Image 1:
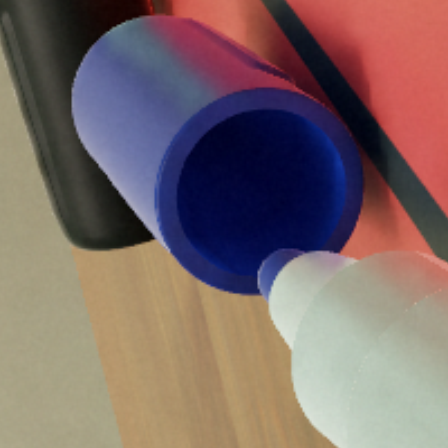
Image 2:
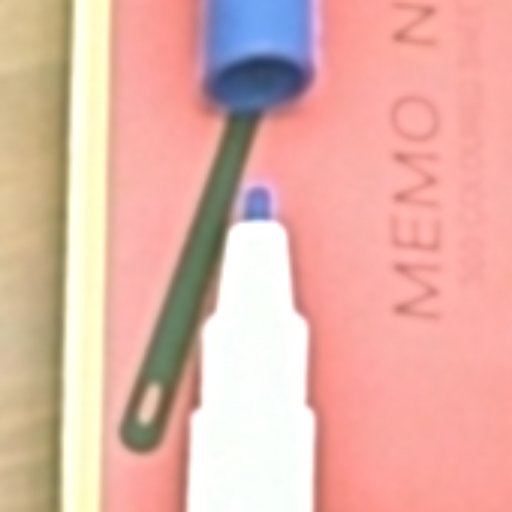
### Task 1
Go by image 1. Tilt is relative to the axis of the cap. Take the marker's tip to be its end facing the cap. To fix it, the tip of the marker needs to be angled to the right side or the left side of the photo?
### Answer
It needs to be angled to the right side.
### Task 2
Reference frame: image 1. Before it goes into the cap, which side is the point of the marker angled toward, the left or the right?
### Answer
It's angled toward the left.
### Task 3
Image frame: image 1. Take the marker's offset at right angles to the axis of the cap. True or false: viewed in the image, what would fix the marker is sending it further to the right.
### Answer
True
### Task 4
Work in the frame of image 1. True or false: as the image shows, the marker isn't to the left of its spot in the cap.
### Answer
False
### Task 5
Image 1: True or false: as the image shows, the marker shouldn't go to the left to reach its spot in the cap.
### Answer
True
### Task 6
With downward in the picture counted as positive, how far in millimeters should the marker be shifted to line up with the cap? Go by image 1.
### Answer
-1 mm
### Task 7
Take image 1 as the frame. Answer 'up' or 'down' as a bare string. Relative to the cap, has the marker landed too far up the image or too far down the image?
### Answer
down
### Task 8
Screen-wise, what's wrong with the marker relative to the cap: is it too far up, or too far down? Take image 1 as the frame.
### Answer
It's too far down on the screen.
